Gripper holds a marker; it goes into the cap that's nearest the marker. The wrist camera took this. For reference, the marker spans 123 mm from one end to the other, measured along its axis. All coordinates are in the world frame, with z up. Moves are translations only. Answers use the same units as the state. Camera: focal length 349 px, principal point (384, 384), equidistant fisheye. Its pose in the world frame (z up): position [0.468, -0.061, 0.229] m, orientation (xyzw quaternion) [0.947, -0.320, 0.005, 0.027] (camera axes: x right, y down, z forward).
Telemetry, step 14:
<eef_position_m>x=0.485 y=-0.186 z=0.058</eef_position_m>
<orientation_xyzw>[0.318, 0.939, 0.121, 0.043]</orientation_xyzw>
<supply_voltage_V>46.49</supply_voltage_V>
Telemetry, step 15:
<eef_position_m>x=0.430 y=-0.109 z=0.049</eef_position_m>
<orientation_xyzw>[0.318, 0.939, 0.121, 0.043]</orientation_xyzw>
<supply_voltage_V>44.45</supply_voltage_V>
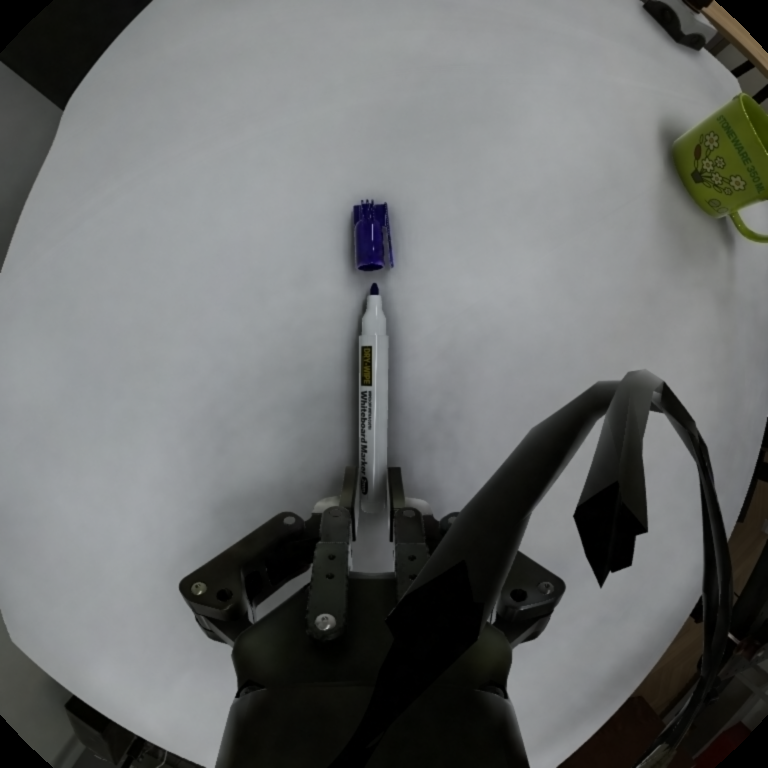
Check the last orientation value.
[0.318, 0.939, 0.121, 0.043]
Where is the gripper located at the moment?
x=0.430 y=-0.109 z=0.049
